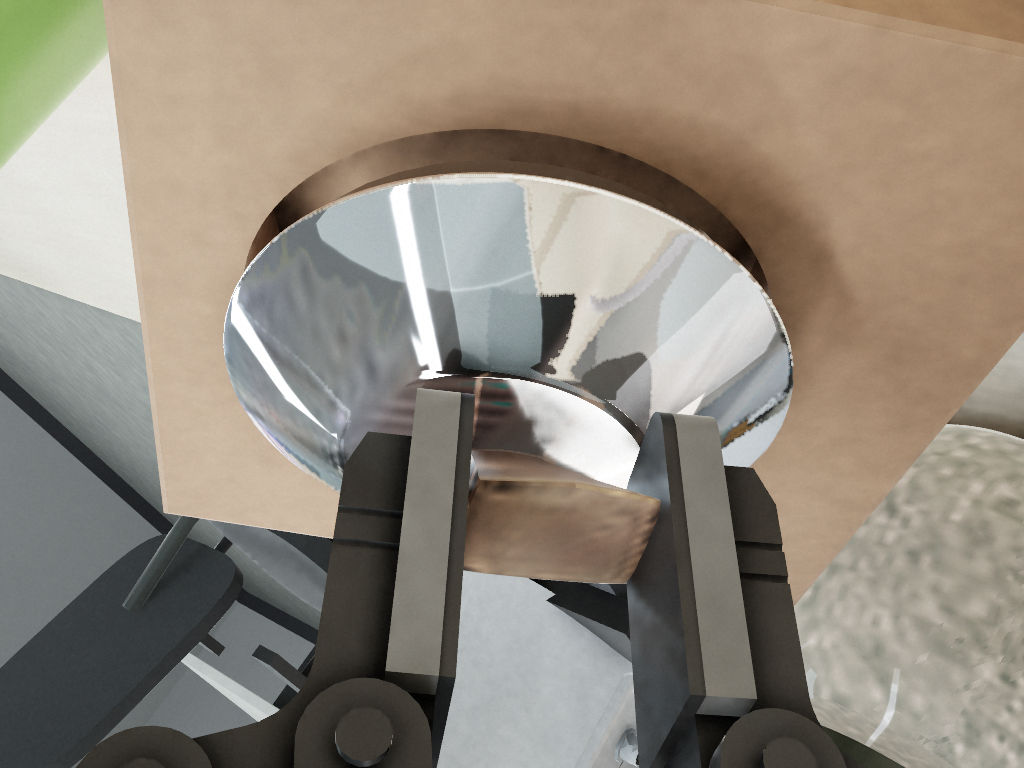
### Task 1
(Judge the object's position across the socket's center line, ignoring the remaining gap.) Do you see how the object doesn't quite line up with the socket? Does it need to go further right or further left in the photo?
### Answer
It needs to go further left.
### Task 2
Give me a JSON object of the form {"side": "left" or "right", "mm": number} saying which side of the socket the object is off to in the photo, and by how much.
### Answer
{"side": "right", "mm": 0.8}
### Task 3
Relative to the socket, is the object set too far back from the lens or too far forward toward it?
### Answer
Too far forward toward the lens, 8.7 mm.
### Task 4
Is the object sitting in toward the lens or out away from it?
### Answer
in
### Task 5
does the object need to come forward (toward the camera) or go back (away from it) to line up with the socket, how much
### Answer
back, 8.7 mm
